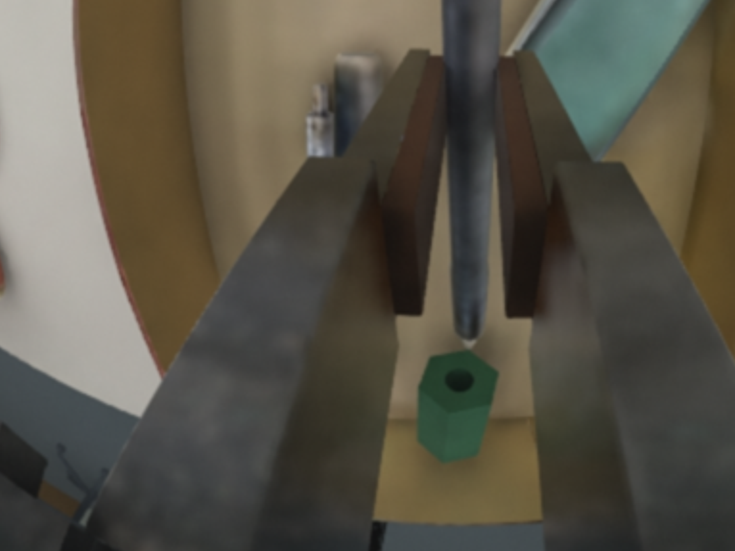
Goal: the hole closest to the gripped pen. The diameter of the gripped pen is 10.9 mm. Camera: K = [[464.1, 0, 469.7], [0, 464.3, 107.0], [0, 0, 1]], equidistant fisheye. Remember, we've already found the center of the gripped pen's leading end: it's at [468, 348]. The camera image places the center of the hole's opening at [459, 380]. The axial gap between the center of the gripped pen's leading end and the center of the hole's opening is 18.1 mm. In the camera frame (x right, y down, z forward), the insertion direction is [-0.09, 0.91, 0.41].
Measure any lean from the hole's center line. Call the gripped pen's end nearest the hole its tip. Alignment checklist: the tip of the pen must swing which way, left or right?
left

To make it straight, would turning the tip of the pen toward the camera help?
Yes

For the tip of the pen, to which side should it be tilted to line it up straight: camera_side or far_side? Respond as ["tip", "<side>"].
["tip", "camera_side"]

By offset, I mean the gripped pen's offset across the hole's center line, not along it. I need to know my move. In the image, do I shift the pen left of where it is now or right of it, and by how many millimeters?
Left of it, 1.9 mm

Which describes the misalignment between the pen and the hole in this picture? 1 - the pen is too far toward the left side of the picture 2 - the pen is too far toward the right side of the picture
2

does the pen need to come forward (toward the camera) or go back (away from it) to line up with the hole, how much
forward, 3.8 mm

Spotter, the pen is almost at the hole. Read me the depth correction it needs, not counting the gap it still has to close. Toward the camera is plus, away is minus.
+3.8 mm

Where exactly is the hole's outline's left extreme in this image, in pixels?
[444, 378]

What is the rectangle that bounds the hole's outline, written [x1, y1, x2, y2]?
[444, 368, 473, 392]

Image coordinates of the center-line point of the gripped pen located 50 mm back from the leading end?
[469, 285]

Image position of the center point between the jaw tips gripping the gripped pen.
[471, 93]

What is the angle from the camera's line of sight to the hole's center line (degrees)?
32 deg

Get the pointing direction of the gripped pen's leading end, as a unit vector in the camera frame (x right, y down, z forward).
[0.00, 0.78, 0.62]

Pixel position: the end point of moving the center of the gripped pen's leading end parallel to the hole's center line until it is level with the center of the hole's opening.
[465, 373]

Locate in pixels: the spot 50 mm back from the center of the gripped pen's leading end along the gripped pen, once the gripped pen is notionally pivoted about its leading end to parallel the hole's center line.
[482, 254]

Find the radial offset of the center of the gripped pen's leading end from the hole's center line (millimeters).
4.3 mm
